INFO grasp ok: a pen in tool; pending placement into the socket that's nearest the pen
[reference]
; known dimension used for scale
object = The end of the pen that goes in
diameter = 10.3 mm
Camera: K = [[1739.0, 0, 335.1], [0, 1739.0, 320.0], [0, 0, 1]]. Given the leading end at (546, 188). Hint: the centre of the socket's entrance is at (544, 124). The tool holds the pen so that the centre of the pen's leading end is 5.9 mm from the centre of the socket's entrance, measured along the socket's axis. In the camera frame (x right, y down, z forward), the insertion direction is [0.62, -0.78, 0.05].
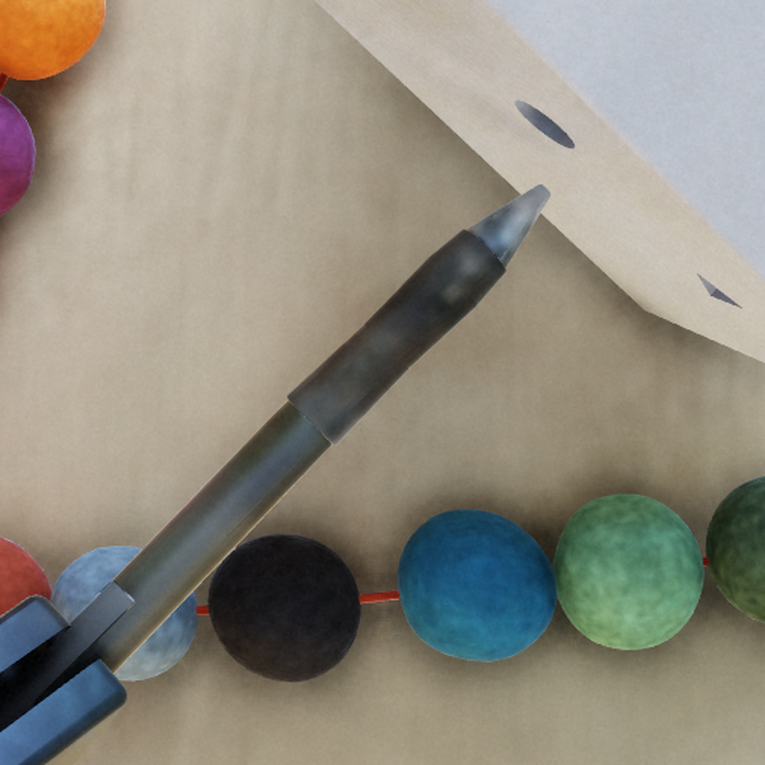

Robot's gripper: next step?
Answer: Tilt the pen's back end 6 deg right, pivoting on its leading end. Move the pen 6.1 mm left and 8.0 mm closer to the camera. Then slide it straight in.
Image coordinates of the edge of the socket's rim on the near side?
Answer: (549, 117)
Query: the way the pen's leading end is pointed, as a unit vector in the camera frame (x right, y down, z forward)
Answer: [0.70, -0.71, 0.03]
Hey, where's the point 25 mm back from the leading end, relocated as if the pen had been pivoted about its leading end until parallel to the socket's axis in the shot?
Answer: (443, 318)
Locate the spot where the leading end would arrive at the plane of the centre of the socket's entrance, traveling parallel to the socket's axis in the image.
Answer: (570, 158)
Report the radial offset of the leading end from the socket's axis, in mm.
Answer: 10.1
